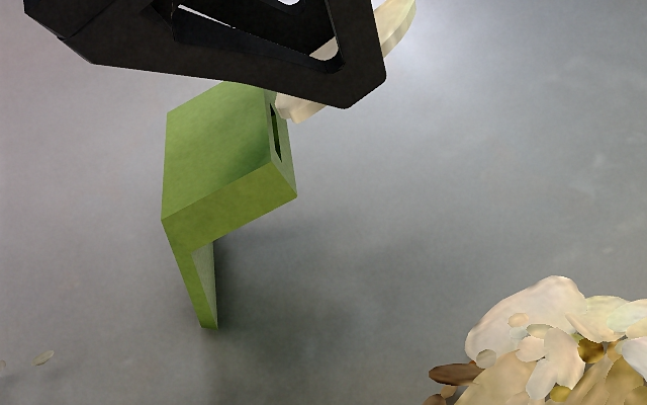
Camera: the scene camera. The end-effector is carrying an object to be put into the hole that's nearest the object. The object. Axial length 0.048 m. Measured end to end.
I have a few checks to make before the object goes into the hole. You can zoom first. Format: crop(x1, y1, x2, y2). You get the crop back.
crop(230, 0, 480, 250)
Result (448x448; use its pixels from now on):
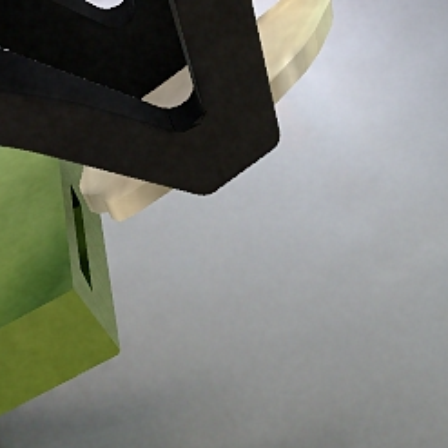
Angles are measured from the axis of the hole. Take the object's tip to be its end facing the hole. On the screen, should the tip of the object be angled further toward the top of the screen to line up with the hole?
Yes
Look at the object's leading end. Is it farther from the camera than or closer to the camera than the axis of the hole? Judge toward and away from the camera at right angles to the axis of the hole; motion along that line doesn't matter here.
farther
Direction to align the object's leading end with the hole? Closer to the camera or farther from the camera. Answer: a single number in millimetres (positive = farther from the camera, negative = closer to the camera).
-4.2
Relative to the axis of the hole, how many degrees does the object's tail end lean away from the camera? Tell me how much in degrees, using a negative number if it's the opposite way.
3.8
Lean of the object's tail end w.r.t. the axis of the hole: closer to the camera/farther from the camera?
farther
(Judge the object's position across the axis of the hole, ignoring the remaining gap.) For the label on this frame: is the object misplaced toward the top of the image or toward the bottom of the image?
Top
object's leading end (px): (84, 201)
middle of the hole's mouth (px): (80, 234)
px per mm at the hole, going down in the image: 6.7
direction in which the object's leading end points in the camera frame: [-0.78, 0.61, 0.17]
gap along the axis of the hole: 2.0 mm
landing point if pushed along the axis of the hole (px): (72, 207)
